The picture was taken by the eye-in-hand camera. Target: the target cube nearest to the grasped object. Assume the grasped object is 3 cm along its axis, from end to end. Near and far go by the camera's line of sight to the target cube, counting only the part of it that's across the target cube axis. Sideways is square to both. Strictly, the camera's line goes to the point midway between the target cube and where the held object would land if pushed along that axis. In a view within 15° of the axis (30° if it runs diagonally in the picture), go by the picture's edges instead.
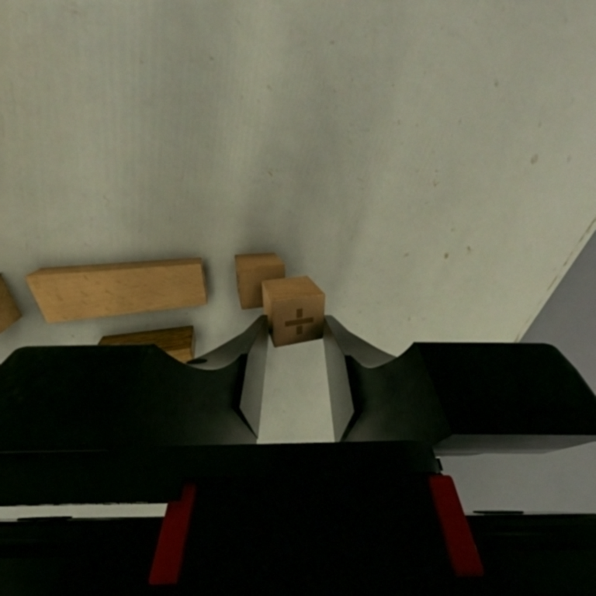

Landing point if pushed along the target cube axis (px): [282, 293]
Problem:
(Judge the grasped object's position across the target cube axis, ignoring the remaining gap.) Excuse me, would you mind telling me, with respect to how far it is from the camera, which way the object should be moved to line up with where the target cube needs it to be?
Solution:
Nearer the camera
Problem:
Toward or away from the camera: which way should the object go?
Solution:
Toward the camera
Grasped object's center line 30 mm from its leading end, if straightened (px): [299, 322]
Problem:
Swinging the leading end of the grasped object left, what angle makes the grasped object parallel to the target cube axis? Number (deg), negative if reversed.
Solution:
0
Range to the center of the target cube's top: 16.5 cm
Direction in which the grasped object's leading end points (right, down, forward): [-0.30, -0.42, 0.86]
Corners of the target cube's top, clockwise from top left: [238, 267], [285, 264], [285, 305], [241, 310]
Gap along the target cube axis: 8.7 mm
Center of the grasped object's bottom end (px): [285, 298]
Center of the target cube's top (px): [263, 287]
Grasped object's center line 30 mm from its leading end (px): [299, 321]
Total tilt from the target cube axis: 1 degree
